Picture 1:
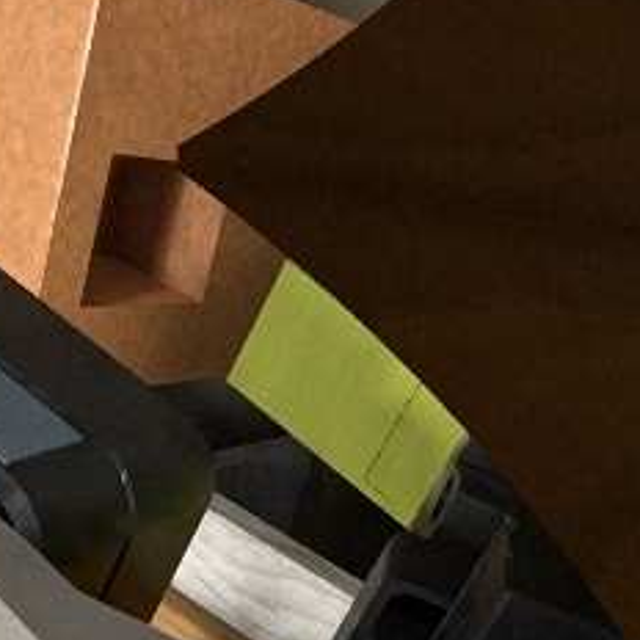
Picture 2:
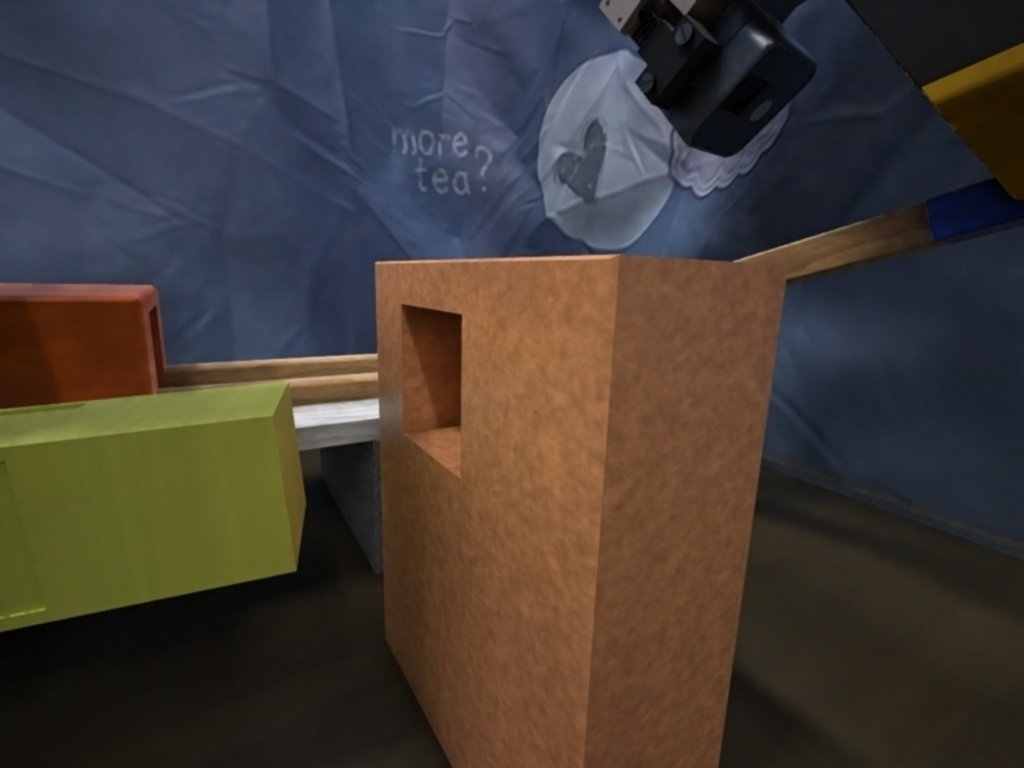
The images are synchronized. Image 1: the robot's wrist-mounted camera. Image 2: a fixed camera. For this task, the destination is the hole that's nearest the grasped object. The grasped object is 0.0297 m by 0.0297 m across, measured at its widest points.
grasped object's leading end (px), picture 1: (301, 315)
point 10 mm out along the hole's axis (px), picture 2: (381, 387)
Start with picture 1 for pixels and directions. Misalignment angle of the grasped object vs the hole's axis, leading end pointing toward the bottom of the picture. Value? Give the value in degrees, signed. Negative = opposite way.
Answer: -11
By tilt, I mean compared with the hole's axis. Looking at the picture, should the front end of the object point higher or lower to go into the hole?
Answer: lower
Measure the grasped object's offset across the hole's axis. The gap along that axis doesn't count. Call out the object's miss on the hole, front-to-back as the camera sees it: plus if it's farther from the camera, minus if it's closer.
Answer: +18.5 mm
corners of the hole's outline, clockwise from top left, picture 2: (401, 303), (461, 314), (460, 479), (403, 434)
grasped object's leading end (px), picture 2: (292, 466)
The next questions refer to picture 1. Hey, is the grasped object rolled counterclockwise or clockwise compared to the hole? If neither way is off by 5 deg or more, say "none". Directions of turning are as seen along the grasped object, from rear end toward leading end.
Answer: none
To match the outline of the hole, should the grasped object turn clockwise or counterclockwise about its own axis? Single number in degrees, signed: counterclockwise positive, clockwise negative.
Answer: -1
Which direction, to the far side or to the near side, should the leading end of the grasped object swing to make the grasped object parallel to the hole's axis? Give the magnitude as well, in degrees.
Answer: 8 deg to the far side
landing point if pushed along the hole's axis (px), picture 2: (414, 447)
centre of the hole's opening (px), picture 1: (161, 234)
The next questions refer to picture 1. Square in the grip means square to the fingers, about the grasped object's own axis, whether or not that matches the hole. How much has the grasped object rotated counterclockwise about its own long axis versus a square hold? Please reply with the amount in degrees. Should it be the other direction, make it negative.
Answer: -1
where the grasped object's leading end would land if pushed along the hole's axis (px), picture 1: (212, 272)
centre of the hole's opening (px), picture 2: (428, 383)
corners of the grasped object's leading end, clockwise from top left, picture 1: (286, 260), (369, 256), (313, 361), (226, 380)
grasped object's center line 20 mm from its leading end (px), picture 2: (179, 482)
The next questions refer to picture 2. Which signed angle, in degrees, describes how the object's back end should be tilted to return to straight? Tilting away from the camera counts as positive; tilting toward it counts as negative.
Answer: -14°
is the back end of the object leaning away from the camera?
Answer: yes
